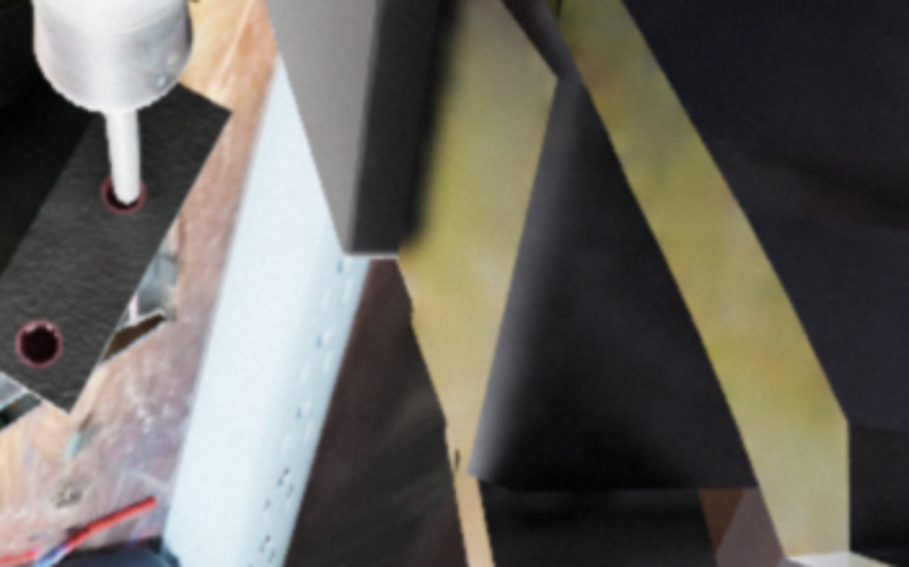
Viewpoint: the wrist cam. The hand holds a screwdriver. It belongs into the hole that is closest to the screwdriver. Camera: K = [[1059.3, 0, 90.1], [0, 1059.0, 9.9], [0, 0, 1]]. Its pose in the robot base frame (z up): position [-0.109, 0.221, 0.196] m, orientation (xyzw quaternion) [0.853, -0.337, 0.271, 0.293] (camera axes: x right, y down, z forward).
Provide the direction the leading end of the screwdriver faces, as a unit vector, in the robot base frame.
[-0.07, -0.90, -0.44]
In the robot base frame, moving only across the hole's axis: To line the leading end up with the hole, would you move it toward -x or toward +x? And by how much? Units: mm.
+x, 1.2 mm
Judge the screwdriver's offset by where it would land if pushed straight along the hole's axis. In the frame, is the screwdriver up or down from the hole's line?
It's down from the line in the frame.
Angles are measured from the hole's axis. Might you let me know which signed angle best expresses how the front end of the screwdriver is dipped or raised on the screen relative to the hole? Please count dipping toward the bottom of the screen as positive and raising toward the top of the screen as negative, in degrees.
+8°
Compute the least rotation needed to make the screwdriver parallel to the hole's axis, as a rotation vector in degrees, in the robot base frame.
[7, -2, 3]
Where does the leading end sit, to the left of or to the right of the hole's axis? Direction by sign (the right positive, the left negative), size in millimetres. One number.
0.8
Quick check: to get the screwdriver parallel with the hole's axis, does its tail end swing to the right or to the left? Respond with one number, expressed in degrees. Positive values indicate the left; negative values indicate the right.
-3
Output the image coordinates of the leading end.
(128, 199)
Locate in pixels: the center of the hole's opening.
(123, 191)
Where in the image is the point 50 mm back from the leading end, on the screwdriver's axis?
(124, 116)
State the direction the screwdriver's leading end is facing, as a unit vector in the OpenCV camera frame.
[0.04, 0.45, 0.89]
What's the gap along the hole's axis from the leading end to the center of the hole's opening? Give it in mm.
Hard to tell from nearly end-on: probably 0 to 8 mm. A side view would help.
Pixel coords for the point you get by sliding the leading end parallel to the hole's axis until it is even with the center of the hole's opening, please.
(127, 201)
